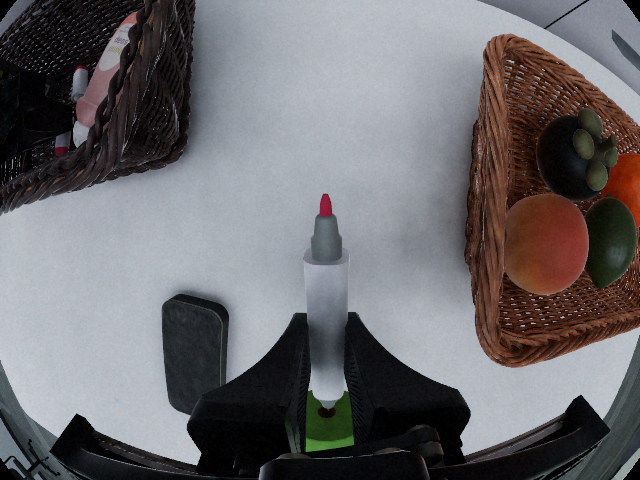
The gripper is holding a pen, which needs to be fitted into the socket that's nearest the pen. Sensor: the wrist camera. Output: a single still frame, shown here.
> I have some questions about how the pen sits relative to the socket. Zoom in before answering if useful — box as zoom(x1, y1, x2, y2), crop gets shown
zoom(270, 360, 370, 460)
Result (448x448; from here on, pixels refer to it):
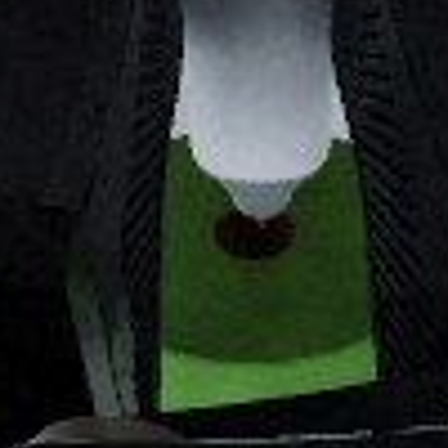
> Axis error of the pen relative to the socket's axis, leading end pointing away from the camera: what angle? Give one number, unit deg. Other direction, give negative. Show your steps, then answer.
Leading end at (261, 226)
30 mm back along its center line: (260, 94)
If it were straight, that would be at (263, 46)
The difference has a component of 39.9 px towards the camera
At about 4.76 px/mm, that's 39.9 / 4.76 = 8.4 mm
Its back end leans asin(8.4 / 30) = 16° that way, so its leading end points away from the camera
Answer: 16
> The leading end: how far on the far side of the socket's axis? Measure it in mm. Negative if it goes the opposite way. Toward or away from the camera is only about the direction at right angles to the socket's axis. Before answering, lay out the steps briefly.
Leading end at (261, 226), socket at (254, 232)
Gap along the axis ≈ 5.0 mm
Pushed straight in, it lands at (261, 252)
Its miss has a component of 19.9 px towards the camera
Scale that way ≈ 4.8 px/mm
Offset = 19.9 / 4.8 = 4.1 mm
Answer: -4.1
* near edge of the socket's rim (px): (254, 259)
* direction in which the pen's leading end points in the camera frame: [0.02, 0.93, 0.38]
